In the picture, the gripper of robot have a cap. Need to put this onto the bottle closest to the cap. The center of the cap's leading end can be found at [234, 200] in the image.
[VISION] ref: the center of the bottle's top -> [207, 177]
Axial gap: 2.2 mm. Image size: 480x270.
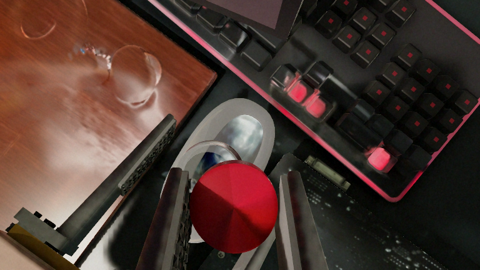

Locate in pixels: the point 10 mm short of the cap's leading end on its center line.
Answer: [234, 204]

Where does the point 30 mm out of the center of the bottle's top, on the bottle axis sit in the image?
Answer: [198, 183]

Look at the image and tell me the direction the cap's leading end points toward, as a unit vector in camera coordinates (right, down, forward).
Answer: [-0.01, 0.03, 1.00]

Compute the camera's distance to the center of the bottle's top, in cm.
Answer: 14.9 cm

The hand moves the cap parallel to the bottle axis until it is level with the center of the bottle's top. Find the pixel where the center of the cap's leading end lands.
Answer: [234, 199]

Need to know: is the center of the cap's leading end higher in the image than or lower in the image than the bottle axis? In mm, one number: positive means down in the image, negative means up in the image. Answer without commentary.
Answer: +8.6

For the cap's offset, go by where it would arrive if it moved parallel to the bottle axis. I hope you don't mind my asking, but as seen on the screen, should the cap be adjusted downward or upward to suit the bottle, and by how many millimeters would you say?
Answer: Upward, 8.6 mm

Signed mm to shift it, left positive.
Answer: 10.2 mm

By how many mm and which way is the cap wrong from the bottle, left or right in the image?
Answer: 10.2 mm right

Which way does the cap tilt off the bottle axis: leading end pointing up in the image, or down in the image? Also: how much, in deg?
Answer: 1 degree up
